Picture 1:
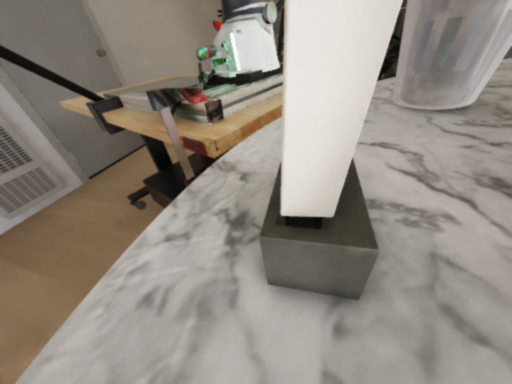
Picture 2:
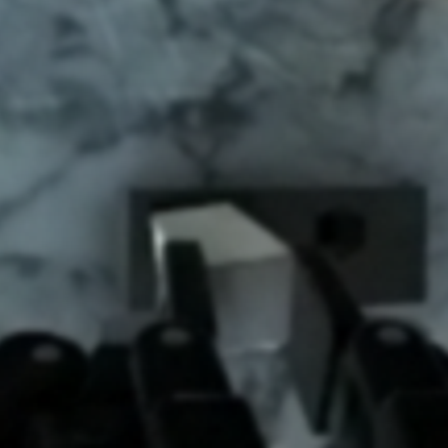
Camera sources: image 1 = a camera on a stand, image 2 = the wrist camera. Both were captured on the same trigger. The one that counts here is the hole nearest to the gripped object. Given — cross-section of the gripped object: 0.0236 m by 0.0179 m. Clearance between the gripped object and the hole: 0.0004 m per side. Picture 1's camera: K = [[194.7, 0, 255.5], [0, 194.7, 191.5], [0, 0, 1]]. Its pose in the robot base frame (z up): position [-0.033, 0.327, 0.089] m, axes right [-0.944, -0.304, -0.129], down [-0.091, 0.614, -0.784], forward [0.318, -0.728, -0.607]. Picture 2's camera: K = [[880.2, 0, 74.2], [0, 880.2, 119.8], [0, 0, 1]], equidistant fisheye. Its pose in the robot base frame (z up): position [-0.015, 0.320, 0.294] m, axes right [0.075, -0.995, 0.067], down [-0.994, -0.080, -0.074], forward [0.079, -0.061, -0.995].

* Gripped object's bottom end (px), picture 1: x=304, y=193
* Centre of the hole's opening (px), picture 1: x=302, y=204
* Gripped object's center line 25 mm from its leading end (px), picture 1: x=312, y=134
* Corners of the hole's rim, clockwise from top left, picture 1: x=283, y=186, x=326, y=187, x=328, y=229, x=275, y=225
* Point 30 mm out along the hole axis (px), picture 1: x=304, y=134
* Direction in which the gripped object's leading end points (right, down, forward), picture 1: [0.08, 0.71, 0.70]
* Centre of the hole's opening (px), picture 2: x=190, y=235
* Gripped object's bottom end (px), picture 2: x=194, y=238
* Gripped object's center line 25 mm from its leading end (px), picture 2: x=203, y=250
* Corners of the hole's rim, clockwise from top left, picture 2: x=150, y=204, x=229, y=204, x=229, y=265, x=150, y=267
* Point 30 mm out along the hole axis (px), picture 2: x=212, y=241
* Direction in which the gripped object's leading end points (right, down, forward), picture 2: [0.04, -0.01, 1.00]
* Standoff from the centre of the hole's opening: 6.0 mm
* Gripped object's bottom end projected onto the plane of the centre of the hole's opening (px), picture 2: x=190, y=236
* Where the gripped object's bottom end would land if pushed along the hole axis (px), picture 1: x=303, y=205
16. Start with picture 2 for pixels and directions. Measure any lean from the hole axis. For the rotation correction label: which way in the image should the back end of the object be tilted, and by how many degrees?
Right, 6°
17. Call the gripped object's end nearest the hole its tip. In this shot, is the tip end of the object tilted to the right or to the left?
It's tilted to the right.
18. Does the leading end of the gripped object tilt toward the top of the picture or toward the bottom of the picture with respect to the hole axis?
Up
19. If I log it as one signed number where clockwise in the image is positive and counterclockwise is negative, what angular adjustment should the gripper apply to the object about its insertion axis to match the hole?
7°
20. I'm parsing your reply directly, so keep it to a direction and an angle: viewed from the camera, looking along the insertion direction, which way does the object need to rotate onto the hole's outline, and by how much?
clockwise 7°
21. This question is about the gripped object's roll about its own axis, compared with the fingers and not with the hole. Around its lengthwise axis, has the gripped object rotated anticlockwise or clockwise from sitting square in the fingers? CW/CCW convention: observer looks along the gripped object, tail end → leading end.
Anticlockwise
